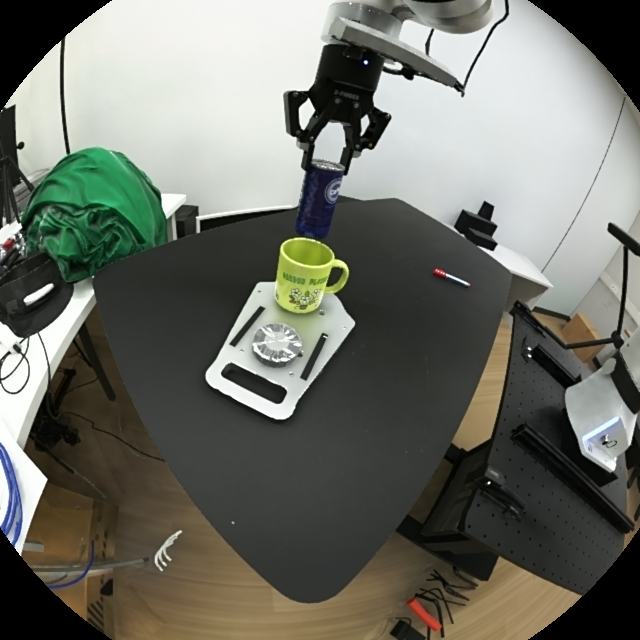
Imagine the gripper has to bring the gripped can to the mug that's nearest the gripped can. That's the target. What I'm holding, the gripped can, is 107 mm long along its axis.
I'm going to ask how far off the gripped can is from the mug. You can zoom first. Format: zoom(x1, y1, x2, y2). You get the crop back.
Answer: zoom(210, 130, 390, 310)
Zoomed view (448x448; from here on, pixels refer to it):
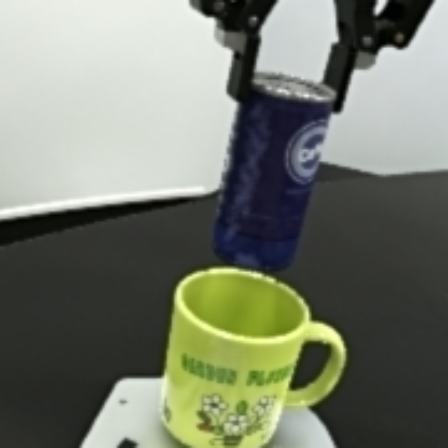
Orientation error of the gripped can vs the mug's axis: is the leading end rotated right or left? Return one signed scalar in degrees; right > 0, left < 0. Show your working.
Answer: Leading end at (252, 252)
50 mm back along its center line: (269, 176)
If it were straight, that would be at (270, 176)
The difference has a component of 1.7 px left
At about 1.77 px/mm, that's 1.7 / 1.77 = 1.0 mm
Its top leans asin(1.0 / 50) = 1° that way, so its leading end points right
Answer: 1
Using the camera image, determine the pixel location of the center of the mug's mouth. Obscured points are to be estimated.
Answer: (243, 301)
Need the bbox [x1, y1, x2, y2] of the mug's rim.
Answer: [181, 270, 304, 337]
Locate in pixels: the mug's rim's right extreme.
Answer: (305, 316)
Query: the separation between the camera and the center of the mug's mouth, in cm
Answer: 41.3 cm
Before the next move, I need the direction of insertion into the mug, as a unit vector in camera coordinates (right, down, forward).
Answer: [-0.22, 0.69, 0.69]
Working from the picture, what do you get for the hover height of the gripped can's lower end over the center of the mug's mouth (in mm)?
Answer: 33.4 mm
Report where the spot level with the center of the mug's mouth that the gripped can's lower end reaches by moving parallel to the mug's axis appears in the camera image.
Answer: (241, 298)
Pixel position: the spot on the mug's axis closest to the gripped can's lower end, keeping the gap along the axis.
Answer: (254, 255)
